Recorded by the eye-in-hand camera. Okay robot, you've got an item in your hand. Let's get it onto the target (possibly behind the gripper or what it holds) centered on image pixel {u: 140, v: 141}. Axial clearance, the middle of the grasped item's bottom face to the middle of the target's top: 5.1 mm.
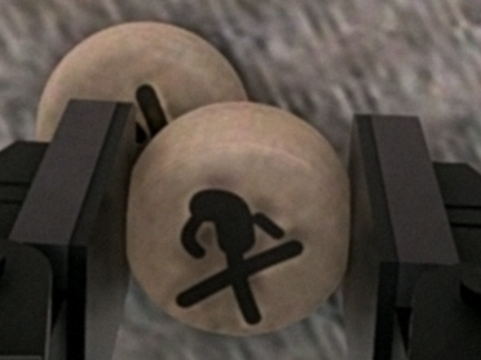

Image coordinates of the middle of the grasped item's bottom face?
[240, 191]
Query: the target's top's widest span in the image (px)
207 px
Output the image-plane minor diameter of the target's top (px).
200 px
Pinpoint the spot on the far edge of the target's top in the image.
[121, 239]
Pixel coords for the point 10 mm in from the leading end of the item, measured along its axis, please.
[237, 243]
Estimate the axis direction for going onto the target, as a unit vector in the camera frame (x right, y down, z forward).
[0.02, -0.13, 0.99]
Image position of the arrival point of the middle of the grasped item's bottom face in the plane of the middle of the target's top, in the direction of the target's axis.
[241, 177]
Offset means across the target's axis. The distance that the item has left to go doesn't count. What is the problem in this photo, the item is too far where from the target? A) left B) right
B
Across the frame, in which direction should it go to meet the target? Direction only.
left
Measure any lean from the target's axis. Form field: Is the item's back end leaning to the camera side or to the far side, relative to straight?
The back end leans 15° to the far side.
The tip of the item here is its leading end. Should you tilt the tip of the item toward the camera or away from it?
away
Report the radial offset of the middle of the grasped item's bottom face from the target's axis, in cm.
1.23 cm
